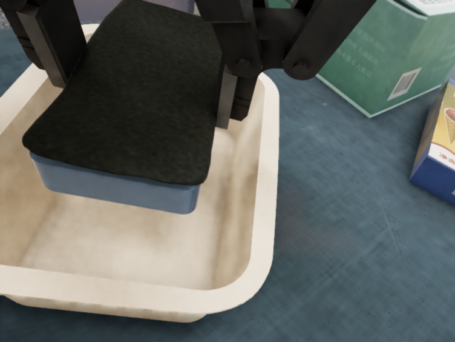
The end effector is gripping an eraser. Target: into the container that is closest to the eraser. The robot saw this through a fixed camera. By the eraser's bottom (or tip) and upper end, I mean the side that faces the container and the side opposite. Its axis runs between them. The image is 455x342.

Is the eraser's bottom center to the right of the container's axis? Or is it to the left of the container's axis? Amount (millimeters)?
right, 0.5 mm
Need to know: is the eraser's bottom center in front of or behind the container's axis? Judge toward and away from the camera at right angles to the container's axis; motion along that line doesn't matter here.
behind
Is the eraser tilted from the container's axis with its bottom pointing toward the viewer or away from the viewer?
away
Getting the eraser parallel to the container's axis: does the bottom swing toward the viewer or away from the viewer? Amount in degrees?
toward, 5°
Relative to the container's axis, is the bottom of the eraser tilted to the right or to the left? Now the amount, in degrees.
right, 1°
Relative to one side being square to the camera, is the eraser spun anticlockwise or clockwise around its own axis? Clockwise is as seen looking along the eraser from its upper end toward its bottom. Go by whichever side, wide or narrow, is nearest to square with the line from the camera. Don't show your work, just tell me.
clockwise
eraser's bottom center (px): (153, 112)
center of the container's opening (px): (152, 132)
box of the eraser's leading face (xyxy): [38, 32, 227, 218]
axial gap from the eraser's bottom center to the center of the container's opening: 6.8 mm
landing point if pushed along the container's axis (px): (153, 124)
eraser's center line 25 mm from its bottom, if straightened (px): (154, 60)
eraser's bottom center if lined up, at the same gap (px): (152, 120)
